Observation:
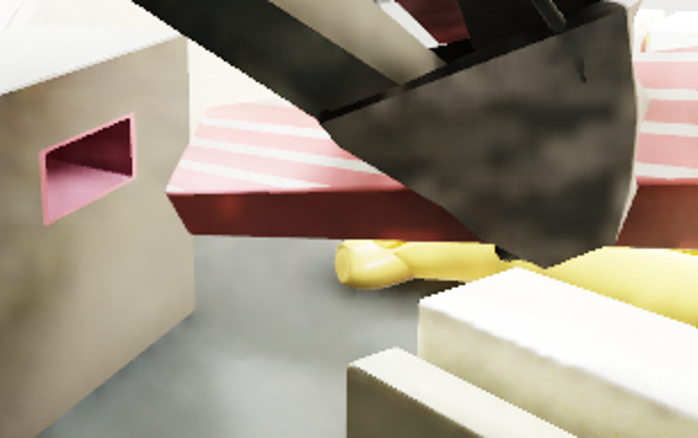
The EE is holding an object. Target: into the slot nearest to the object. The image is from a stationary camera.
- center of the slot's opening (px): (91, 165)
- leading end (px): (196, 167)
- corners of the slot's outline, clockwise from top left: (44, 152), (130, 116), (132, 176), (49, 220)
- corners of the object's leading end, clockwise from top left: (206, 105), (228, 144), (185, 236), (160, 193)
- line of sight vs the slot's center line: 58 degrees
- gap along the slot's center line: 21 mm
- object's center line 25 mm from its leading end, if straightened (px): (375, 203)
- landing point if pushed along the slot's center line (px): (89, 146)
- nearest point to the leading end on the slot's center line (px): (198, 189)
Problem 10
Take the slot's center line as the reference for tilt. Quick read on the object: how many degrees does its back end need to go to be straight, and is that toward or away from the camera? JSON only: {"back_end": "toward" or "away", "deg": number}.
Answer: {"back_end": "away", "deg": 4}
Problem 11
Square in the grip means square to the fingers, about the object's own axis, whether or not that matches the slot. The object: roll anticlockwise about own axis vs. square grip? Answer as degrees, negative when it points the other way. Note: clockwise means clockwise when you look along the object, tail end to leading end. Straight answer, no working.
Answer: +8
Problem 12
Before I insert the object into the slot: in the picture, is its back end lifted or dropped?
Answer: Lifted
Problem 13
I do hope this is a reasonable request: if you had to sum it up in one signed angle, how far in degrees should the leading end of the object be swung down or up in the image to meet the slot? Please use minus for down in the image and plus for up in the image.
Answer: +14°
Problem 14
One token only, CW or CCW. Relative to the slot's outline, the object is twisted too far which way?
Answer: CCW
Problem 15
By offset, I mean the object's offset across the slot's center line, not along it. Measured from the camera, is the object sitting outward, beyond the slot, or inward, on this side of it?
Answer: Inward
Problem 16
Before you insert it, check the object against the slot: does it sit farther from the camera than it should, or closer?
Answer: Closer
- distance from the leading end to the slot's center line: 4 mm
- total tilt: 15 degrees
